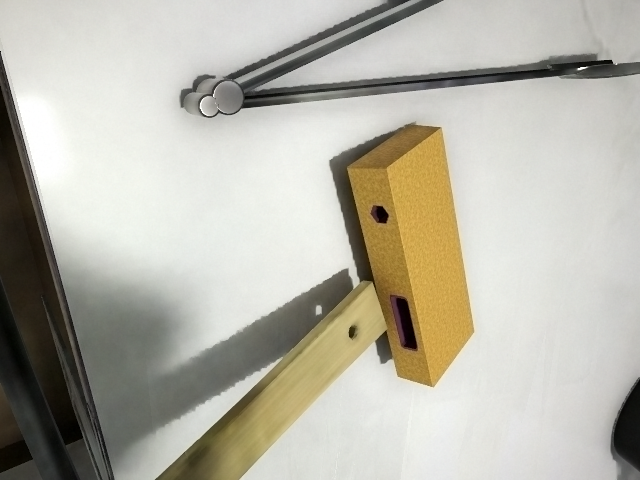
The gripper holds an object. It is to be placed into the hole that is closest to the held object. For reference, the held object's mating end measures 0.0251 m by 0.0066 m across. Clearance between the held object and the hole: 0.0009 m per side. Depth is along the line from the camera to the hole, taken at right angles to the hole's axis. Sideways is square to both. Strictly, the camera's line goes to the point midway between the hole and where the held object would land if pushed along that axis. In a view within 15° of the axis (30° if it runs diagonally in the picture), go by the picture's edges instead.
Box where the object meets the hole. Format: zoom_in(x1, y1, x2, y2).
zoom_in(200, 170, 510, 480)
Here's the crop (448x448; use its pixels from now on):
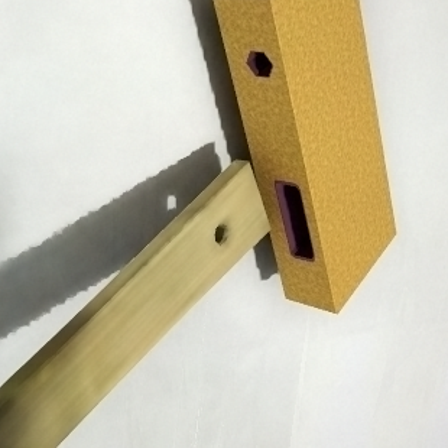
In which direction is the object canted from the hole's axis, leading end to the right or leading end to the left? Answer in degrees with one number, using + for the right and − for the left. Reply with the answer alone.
0
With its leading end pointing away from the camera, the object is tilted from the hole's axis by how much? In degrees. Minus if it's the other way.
-1
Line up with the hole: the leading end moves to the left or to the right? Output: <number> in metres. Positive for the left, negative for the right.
-0.0144
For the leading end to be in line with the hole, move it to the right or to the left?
Right
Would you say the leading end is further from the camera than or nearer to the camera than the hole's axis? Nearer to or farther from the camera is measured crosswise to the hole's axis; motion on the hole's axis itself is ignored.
Nearer
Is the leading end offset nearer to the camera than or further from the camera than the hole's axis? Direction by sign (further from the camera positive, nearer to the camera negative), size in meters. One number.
-0.0023
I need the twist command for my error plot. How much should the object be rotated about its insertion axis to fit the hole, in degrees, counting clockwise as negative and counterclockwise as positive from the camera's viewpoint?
-3°
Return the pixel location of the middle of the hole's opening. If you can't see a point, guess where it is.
(295, 221)
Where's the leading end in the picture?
(254, 194)
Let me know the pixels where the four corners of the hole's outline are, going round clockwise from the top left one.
(274, 182), (299, 187), (314, 260), (291, 254)
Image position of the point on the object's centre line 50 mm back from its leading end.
(147, 300)
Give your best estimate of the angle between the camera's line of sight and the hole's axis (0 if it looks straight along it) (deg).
50°
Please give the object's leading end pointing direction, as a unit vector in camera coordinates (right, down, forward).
[0.62, -0.48, 0.62]
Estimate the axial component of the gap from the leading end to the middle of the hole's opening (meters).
0.0048 m
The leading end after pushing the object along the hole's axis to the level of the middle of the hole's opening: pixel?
(263, 185)
